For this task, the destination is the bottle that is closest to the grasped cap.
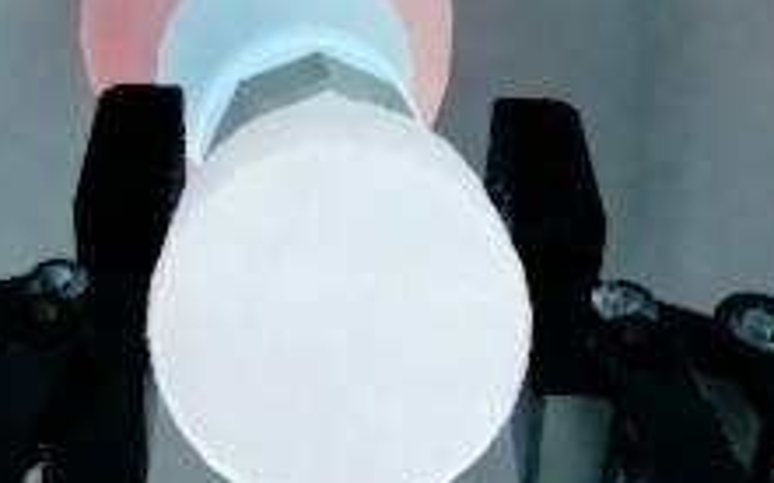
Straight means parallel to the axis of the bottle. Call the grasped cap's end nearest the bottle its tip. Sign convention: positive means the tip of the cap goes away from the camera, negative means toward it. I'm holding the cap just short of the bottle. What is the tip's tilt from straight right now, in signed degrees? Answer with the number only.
6
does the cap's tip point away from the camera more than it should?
yes
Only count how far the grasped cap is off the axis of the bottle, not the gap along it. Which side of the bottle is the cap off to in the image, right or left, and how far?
Left, 1.4 mm
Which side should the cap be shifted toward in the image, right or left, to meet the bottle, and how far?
Right, 1.4 mm
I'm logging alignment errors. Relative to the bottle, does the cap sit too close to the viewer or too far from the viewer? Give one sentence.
It sits too close to the viewer.
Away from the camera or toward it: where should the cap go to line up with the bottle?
Away from it
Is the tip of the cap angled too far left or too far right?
Too far right
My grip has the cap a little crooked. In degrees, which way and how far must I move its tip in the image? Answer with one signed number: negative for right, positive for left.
4°
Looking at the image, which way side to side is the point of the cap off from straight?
Right
